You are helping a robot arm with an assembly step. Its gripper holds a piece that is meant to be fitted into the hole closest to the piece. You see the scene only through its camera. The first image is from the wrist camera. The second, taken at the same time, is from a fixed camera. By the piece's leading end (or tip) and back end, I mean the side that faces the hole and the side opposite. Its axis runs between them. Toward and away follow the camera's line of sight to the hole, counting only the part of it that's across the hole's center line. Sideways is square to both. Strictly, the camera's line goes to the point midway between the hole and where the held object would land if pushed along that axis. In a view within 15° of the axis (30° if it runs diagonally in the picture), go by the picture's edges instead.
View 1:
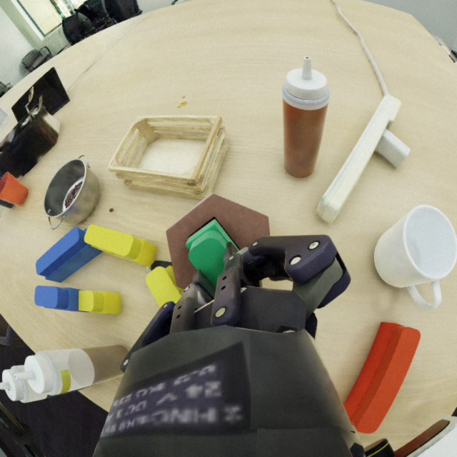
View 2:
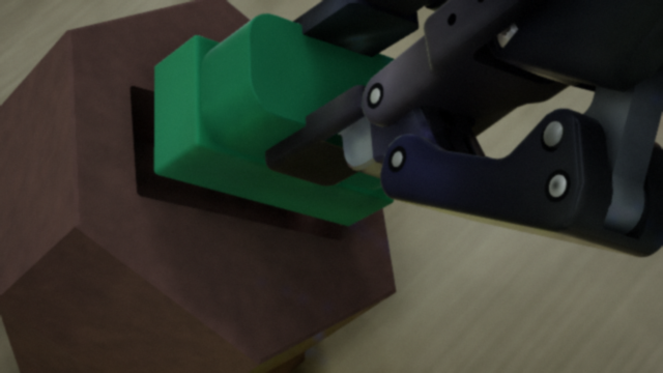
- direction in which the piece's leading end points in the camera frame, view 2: [-0.62, 0.35, 0.70]
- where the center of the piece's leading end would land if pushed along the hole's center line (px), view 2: [237, 163]
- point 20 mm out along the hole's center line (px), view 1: [223, 259]
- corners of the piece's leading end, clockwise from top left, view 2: [154, 64], [344, 125], [350, 226], [154, 173]
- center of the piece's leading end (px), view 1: [222, 254]
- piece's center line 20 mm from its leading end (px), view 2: [301, 118]
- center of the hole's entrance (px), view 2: [239, 165]
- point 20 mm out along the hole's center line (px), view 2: [281, 129]

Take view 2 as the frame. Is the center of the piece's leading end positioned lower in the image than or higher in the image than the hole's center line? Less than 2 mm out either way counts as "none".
none

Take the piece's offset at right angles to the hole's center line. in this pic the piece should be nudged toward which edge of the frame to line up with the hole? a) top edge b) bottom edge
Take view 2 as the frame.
b
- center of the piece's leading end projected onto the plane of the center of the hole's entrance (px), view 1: [221, 252]
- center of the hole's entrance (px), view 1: [221, 252]
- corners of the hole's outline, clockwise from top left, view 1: [186, 237], [214, 216], [254, 266], [228, 286]

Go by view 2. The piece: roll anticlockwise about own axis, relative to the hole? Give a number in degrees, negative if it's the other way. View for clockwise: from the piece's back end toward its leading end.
-1

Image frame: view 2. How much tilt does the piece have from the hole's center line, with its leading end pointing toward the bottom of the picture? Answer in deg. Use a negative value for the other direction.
-5

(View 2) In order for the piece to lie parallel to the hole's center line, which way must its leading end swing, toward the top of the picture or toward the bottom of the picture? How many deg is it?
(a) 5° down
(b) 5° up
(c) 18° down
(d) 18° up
a
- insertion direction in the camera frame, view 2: [-0.59, 0.45, 0.67]
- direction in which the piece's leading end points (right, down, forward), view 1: [-0.04, -0.26, 0.97]
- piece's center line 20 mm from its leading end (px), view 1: [222, 263]

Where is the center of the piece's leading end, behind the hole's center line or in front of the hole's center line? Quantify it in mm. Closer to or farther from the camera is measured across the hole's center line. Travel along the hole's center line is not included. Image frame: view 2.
0 mm
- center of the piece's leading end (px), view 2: [255, 148]
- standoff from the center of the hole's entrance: 9 mm

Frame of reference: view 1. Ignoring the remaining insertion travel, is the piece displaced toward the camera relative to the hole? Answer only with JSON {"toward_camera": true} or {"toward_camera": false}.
{"toward_camera": true}

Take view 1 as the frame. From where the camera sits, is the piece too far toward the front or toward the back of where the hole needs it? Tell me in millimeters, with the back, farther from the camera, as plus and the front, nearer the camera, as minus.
-1 mm
